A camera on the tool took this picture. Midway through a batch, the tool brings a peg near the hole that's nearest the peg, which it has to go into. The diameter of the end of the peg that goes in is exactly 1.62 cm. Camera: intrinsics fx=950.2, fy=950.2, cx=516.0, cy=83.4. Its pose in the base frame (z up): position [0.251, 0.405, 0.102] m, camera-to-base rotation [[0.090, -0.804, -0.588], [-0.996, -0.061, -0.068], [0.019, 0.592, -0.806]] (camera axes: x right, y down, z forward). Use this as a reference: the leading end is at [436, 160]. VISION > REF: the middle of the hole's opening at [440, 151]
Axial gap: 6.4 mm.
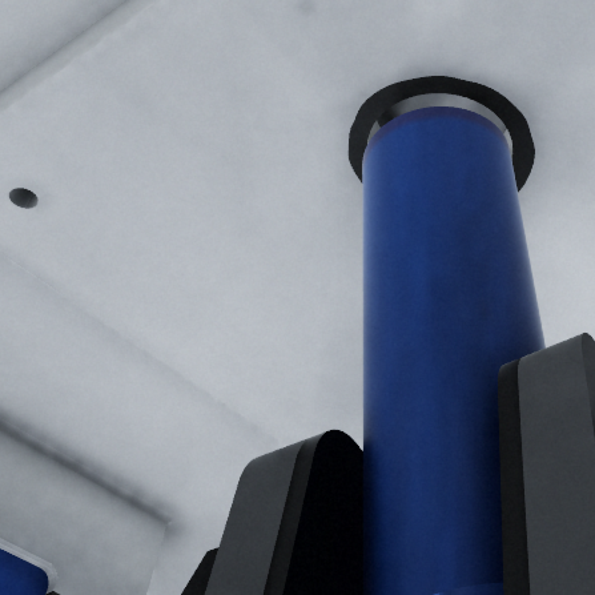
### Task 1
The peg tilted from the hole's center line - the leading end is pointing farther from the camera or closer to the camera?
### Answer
Closer

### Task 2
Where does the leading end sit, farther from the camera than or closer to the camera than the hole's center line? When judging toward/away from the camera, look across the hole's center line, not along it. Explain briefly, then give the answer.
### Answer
Leading end at [436, 160], hole at [440, 151]
Gap along the axis ≈ 6.4 mm
Pushed straight in, it lands at [439, 123]
Its miss has a component of 27.8 px closer to the camera
Scale that way ≈ 6.62 px/mm
Offset = 27.8 / 6.62 = 4.2 mm
So: Closer

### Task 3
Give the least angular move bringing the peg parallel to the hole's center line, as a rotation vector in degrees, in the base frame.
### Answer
[-7, 2, 0]

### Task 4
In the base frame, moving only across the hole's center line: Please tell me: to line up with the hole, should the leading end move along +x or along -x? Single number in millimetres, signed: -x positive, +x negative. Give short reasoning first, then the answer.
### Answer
Move right ≈ 0.3 mm, along [-0.01, -1.00, 0.00]
Move farther from the camera ≈ 4.2 mm, along [-1.00, 0.01, 0.00]
x: 0.3 × -0.01 + 4.2 × -1.0 = -4.2 mm
So: +4.2

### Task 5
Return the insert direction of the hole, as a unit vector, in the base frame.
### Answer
[0.00, 0.00, -1.00]

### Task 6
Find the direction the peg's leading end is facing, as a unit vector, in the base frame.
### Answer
[0.03, 0.12, -0.99]

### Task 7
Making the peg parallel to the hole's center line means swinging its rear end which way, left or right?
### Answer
Left

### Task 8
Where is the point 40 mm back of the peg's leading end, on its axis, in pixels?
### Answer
[471, 512]

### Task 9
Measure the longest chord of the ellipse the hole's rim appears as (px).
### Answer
145 px

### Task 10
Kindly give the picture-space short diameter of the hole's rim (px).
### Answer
111 px

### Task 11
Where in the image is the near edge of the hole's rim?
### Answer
[444, 93]

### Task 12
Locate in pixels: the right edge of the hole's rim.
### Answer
[512, 156]

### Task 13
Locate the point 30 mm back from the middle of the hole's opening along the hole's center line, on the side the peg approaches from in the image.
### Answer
[425, 361]

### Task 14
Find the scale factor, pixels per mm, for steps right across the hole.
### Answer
8.5

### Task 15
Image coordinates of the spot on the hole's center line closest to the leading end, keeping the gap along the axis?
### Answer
[437, 188]
